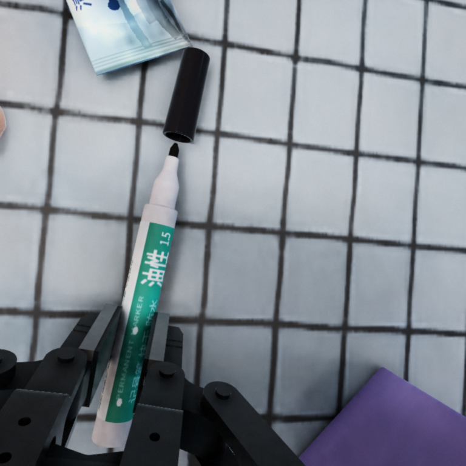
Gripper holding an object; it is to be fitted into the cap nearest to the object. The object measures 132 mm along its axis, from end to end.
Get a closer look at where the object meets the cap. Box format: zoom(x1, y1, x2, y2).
zoom(130, 100, 230, 200)
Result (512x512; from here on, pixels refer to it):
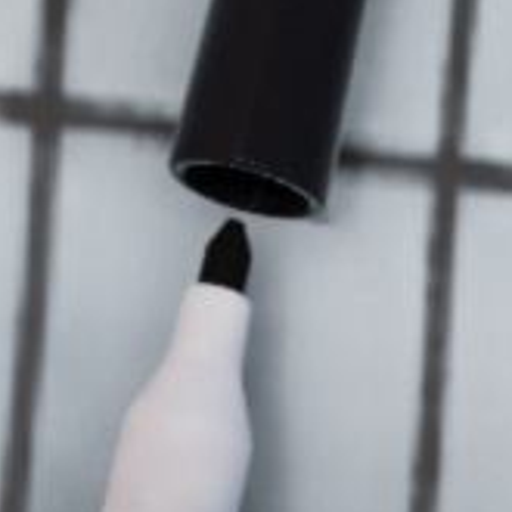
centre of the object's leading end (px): (235, 221)
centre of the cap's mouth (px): (246, 191)
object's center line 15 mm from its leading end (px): (200, 378)
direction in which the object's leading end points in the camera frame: [0.19, -0.97, 0.13]
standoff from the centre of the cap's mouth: 3.8 mm
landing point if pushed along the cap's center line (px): (244, 181)
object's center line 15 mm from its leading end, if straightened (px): (199, 380)

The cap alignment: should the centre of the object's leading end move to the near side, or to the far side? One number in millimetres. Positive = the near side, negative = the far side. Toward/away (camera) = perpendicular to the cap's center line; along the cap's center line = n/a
-2.7

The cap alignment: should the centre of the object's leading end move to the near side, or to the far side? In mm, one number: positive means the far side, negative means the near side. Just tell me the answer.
2.7

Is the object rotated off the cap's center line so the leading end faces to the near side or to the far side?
far side

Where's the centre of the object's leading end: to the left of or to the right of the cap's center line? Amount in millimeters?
0.3 mm left
